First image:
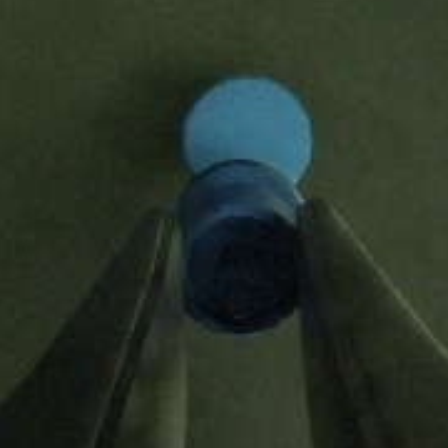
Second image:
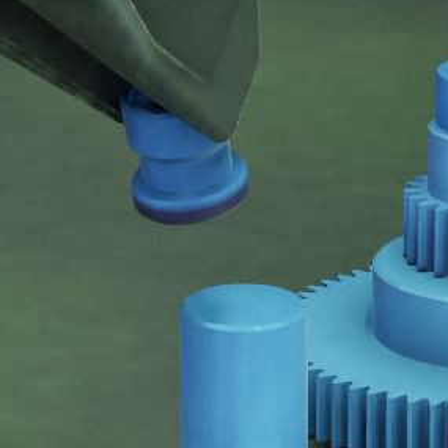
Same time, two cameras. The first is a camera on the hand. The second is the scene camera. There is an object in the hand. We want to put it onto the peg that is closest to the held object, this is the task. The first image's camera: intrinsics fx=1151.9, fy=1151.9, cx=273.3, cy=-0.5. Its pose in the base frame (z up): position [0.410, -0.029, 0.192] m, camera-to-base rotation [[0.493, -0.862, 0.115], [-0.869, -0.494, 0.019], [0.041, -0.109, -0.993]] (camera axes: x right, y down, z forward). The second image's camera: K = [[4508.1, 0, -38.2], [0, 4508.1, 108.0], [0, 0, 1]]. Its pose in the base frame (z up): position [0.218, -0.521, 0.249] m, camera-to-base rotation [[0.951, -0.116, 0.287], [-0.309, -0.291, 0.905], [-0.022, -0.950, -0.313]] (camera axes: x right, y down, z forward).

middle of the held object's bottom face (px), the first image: (239, 223)
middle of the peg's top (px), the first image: (247, 140)
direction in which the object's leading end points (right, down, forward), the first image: [-0.03, -0.12, 0.99]
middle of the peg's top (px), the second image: (243, 304)
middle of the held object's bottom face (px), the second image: (192, 196)
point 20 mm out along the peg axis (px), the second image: (243, 152)
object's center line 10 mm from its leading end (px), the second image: (179, 125)
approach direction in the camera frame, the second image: [0.02, 0.95, 0.31]
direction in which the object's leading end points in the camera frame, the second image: [0.18, 0.87, 0.46]
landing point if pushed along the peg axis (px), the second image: (193, 322)
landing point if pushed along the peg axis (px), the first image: (238, 211)
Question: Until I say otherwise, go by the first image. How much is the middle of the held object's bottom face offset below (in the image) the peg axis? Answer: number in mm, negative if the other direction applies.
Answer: 8.6
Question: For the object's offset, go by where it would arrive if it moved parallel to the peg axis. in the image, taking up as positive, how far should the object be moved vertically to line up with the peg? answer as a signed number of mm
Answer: +8.6 mm
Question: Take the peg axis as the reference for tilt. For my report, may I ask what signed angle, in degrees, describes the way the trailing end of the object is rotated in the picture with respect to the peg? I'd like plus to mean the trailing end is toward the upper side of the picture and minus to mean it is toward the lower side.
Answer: -13°
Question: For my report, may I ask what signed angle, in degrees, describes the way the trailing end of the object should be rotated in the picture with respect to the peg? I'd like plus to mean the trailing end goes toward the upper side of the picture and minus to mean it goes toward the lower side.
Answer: +13°
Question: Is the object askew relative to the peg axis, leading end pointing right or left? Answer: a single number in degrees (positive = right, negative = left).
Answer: 0
